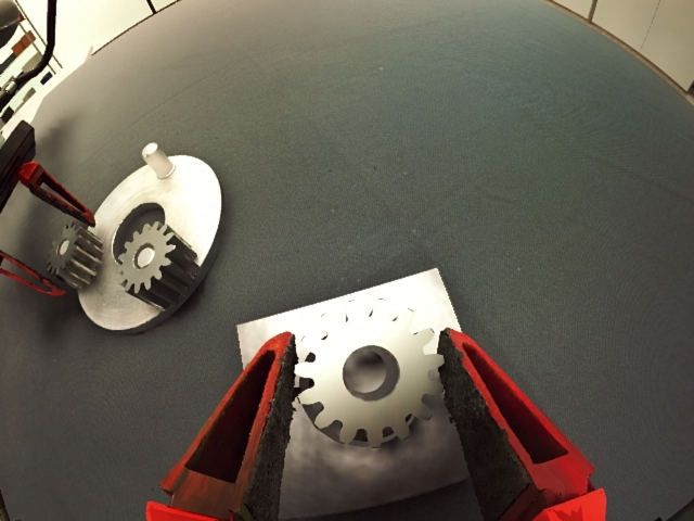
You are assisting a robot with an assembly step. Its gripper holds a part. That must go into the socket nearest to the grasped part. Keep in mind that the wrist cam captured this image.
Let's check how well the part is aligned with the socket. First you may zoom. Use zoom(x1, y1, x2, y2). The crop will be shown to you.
zoom(270, 270, 520, 520)
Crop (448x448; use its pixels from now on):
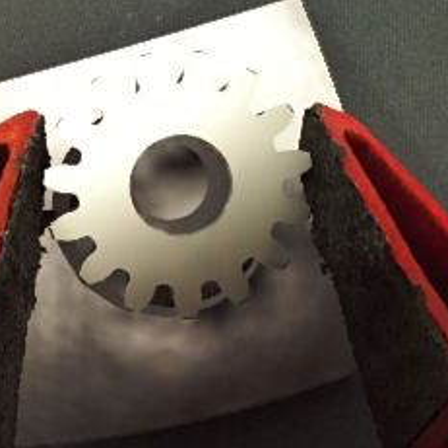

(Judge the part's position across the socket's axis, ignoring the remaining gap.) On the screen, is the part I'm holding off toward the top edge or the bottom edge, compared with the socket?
top

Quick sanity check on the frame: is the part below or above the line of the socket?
Above

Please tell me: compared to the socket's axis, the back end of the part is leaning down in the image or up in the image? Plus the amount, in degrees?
Down, 6.8 degrees

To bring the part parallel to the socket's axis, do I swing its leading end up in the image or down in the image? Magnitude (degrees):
Down, 6.8 degrees

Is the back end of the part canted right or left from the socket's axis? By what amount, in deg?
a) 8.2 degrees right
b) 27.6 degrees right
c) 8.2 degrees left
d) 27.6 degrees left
a

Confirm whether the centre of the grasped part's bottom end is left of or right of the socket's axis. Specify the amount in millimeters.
Right, 2.0 mm

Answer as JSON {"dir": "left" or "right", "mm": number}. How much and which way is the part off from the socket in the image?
{"dir": "right", "mm": 2.0}

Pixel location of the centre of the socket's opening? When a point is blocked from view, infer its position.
[162, 205]

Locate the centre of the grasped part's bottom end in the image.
[169, 181]

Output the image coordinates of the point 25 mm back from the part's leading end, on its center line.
[181, 185]

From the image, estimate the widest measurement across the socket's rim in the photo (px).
223 px

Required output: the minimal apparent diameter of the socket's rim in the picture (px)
217 px

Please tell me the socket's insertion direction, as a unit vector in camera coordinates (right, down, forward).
[0.13, 0.42, 0.90]

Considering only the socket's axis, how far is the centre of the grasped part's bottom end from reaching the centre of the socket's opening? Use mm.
Unclear from nearly end-on: probably 0 to 11 mm. A look from the side would settle it.

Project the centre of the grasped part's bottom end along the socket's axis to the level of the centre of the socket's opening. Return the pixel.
[171, 183]
